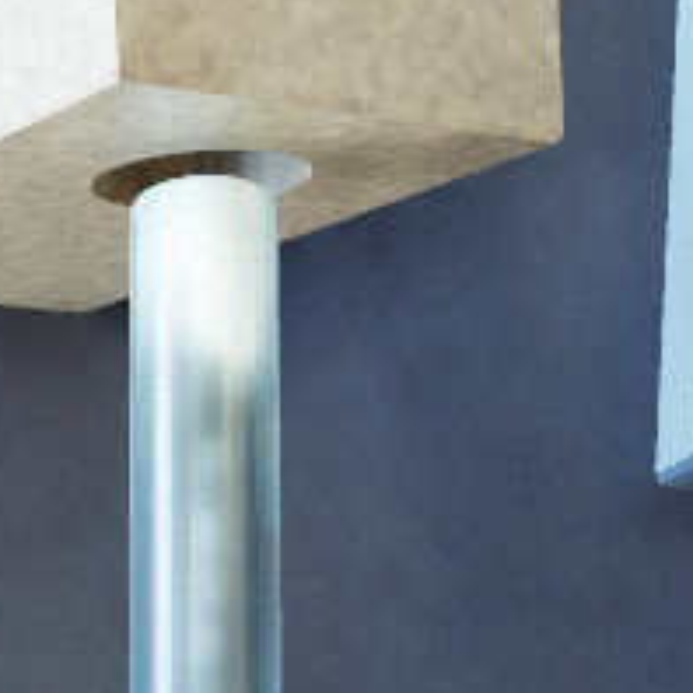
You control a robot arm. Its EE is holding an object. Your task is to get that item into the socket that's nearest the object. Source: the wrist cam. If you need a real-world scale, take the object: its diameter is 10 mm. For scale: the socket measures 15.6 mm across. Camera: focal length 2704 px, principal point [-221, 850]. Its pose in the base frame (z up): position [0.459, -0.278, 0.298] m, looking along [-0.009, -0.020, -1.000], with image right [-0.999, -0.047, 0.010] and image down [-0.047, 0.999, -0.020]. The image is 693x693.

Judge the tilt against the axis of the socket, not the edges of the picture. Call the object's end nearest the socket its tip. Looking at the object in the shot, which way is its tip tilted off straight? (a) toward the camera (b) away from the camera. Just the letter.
b

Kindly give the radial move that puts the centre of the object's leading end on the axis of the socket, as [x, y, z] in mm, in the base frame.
[-0.8, -0.1, -5.2]

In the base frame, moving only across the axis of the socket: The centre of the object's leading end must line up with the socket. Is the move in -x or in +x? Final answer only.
-x

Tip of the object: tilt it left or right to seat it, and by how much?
Left by 1.8°

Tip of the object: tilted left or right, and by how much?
Right by 1.8°

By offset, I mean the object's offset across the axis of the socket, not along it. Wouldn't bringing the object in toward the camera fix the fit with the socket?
No
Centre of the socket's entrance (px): [200, 180]
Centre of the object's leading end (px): [203, 203]
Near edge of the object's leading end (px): [202, 172]
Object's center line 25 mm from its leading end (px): [204, 549]
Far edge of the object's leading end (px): [204, 232]
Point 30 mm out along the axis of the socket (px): [216, 598]
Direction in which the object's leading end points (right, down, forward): [0.03, -0.98, 0.19]
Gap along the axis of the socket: 3.0 mm
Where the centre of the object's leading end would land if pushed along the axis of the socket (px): [201, 160]
